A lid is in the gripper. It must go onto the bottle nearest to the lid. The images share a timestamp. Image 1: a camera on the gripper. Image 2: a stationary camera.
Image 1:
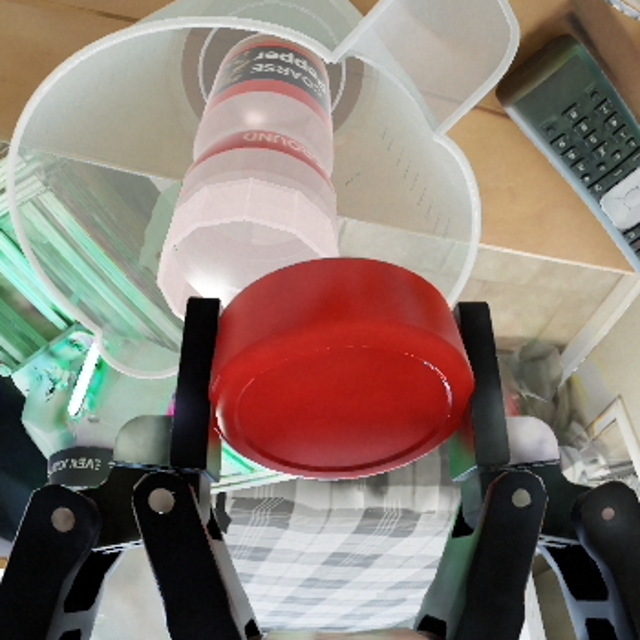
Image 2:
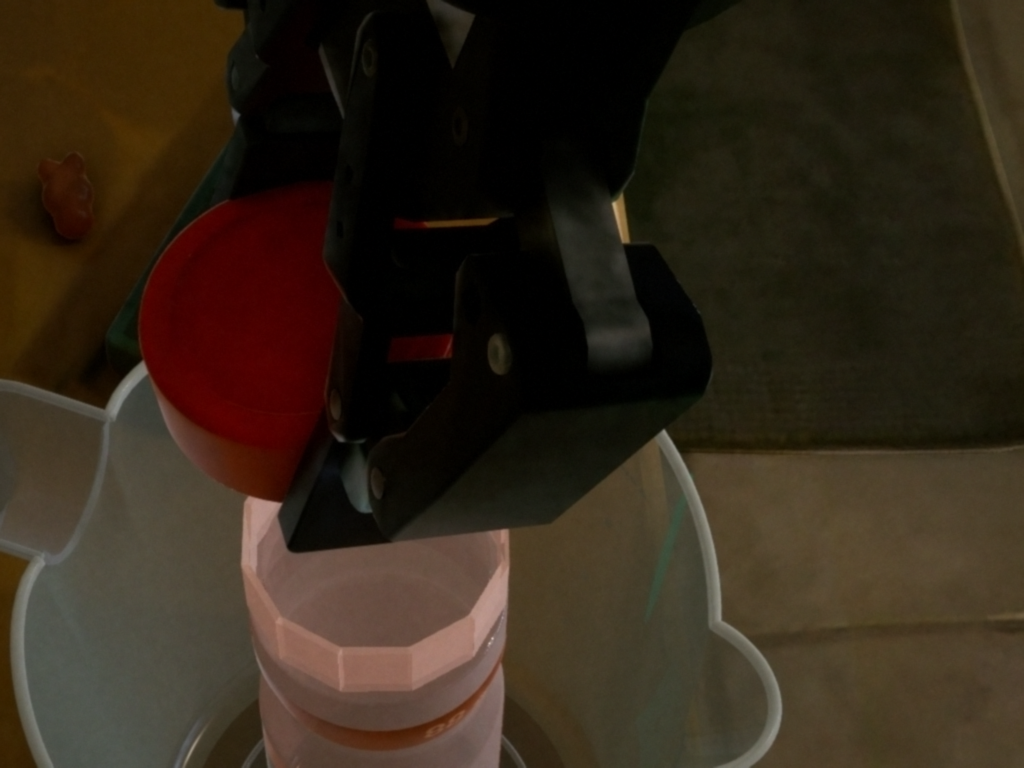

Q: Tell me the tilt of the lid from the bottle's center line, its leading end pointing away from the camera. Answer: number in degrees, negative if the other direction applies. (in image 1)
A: 5

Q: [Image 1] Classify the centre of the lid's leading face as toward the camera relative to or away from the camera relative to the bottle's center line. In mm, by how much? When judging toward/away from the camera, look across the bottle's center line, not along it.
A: toward, 5.0 mm

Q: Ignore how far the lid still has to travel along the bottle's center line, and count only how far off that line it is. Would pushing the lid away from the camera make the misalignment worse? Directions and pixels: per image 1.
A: No

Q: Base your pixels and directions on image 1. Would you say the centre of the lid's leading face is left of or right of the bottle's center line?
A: right

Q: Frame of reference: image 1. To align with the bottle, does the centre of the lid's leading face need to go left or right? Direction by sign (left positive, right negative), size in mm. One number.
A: 21.7

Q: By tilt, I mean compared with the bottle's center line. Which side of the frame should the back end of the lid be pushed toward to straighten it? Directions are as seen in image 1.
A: Left

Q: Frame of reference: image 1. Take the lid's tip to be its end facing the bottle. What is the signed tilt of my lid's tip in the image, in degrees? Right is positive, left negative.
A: -2°
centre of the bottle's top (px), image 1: [247, 289]
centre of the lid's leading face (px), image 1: [335, 349]
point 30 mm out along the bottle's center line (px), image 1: [236, 384]
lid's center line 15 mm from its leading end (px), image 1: [340, 401]
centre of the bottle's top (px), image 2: [375, 532]
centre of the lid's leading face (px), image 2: [315, 369]
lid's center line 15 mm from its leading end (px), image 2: [303, 320]
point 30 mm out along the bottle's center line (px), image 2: [372, 445]
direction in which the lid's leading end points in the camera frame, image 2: [0.06, 0.54, 0.84]
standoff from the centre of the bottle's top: 22.6 mm
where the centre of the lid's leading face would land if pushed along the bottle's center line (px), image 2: [320, 436]
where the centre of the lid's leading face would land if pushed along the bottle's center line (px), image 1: [332, 279]
